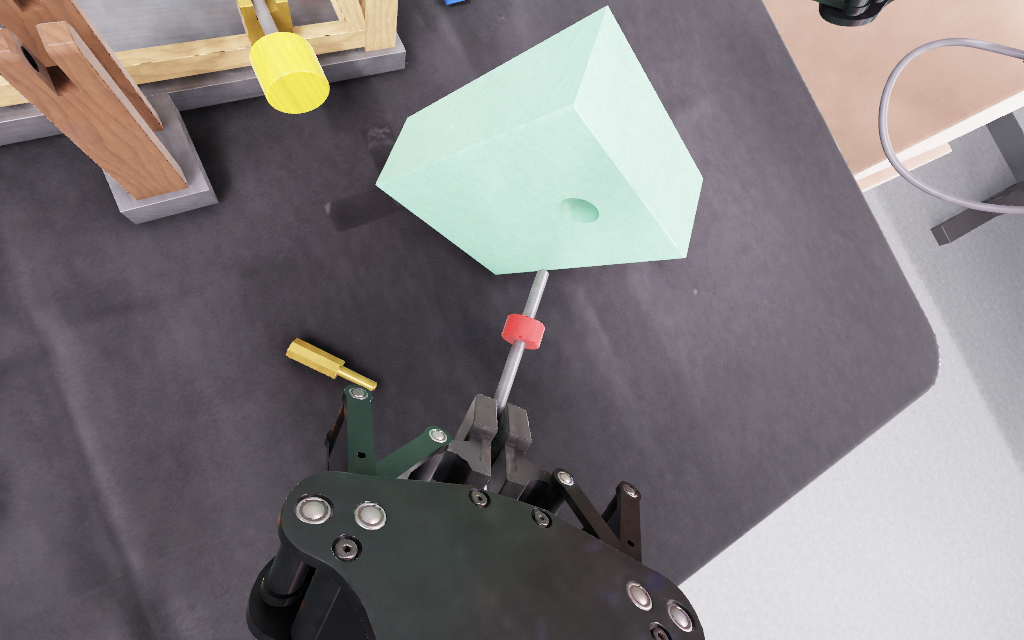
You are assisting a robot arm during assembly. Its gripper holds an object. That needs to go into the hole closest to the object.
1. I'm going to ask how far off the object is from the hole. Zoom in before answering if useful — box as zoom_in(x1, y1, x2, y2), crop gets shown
zoom_in(360, 80, 700, 420)
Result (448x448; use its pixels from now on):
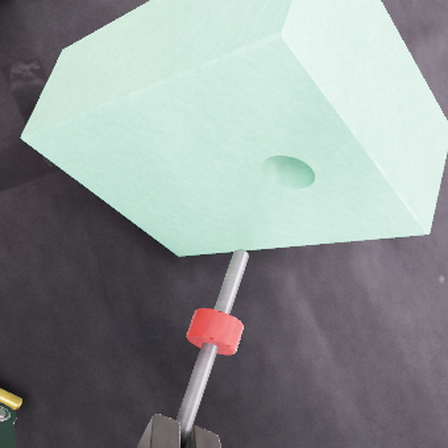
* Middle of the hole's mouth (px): [288, 172]
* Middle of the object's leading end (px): [242, 251]
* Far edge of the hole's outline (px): [283, 186]
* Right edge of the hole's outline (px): [314, 180]
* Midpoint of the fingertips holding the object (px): [172, 446]
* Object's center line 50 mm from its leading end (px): [185, 420]
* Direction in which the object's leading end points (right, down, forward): [0.32, -0.91, 0.28]
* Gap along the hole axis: 31.8 mm
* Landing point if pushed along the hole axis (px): [272, 158]

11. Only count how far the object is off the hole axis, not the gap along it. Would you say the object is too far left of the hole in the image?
Yes

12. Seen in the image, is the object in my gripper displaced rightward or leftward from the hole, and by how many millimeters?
Leftward, 5.9 mm

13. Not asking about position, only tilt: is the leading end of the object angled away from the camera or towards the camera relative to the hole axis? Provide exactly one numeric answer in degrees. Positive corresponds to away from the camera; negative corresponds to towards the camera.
-1

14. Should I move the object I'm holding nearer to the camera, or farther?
I should move it farther.

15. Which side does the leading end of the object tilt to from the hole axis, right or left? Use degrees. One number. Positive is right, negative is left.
+1
